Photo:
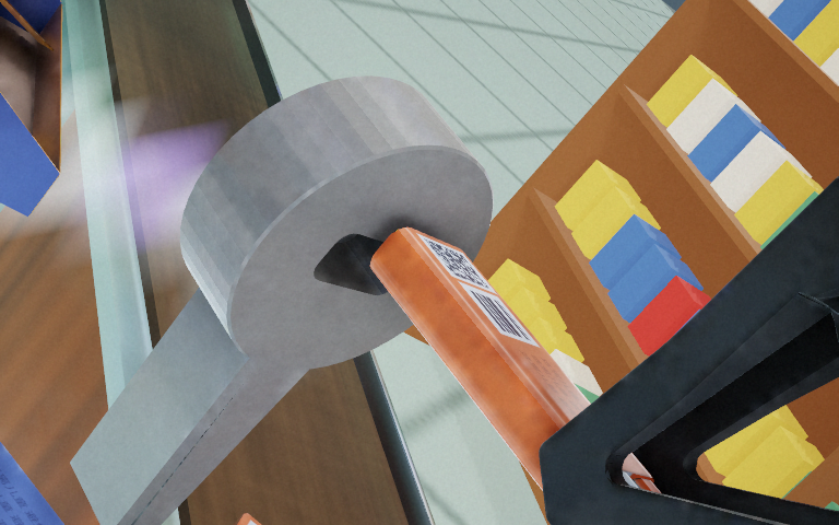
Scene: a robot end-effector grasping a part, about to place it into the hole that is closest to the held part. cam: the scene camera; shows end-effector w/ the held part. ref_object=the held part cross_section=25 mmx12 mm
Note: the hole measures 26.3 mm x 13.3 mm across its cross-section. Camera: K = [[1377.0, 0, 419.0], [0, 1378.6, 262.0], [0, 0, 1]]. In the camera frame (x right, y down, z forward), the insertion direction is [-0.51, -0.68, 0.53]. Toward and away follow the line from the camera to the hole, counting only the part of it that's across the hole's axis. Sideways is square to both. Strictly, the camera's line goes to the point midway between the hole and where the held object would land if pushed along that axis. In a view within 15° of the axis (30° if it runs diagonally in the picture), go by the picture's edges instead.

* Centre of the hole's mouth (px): (366, 265)
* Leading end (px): (416, 258)
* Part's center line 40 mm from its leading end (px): (524, 391)
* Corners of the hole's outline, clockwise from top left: (346, 230), (423, 254), (385, 298), (306, 277)
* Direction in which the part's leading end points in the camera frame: [-0.52, -0.64, 0.57]
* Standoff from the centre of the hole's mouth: 5.4 mm
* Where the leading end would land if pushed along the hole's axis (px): (403, 240)
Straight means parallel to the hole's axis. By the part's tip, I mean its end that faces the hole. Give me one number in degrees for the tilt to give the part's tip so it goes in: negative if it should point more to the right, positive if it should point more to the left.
-2°
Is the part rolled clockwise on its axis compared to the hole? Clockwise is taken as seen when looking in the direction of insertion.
Yes
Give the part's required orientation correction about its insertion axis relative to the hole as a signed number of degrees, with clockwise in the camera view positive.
-3°
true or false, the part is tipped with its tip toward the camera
false
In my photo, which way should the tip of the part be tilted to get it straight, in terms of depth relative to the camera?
Toward the camera
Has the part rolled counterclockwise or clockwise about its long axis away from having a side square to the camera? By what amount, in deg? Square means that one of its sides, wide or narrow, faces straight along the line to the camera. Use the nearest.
Counterclockwise, 18°
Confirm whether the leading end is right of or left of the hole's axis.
Right
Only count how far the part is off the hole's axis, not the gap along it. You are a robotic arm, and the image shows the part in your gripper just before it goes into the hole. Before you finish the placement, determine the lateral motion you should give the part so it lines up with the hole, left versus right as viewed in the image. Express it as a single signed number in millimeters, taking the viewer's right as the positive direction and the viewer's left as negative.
-9.4 mm
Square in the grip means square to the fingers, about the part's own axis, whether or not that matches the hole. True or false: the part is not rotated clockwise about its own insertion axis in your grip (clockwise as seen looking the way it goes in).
False
